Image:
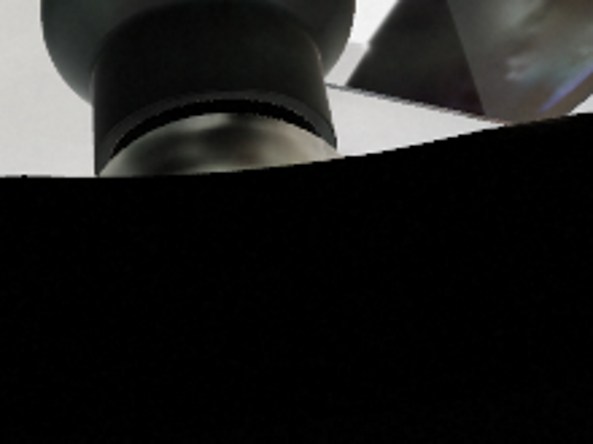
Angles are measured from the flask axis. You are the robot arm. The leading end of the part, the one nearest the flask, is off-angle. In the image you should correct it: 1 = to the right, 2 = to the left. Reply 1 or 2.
2

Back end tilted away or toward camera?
toward

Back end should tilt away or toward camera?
away

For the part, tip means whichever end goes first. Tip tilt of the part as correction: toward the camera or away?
As correction, the tip should be tilted 29° toward the camera.
